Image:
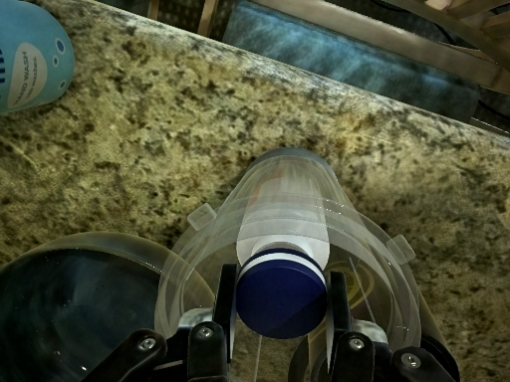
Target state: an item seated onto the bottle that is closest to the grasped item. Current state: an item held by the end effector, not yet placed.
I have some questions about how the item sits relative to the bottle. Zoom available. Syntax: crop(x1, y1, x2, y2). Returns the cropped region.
crop(220, 180, 390, 350)
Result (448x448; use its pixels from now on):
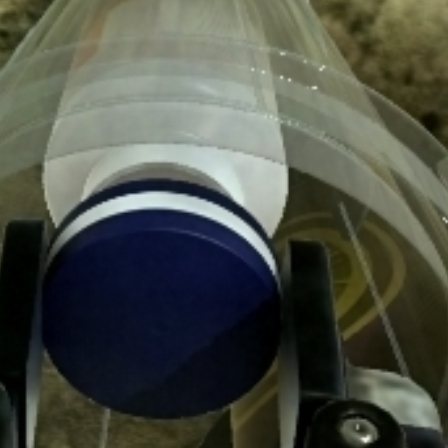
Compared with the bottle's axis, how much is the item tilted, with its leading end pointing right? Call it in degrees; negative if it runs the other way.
-1
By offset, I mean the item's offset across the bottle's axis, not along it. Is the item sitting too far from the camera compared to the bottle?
No
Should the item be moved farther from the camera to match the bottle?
Yes
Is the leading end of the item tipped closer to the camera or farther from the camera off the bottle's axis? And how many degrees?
5° closer
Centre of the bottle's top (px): (160, 237)
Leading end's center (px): (161, 276)
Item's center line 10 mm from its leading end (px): (159, 315)
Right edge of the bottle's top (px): (247, 244)
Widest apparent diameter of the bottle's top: 170 px
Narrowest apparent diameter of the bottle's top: 147 px
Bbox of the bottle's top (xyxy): [76, 161, 246, 310]
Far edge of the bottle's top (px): (156, 310)
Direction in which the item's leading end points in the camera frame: [0.09, -0.42, 0.90]
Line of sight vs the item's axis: 38°
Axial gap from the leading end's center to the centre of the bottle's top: 16 mm
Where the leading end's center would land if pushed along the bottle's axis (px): (163, 227)
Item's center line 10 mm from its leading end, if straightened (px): (159, 311)
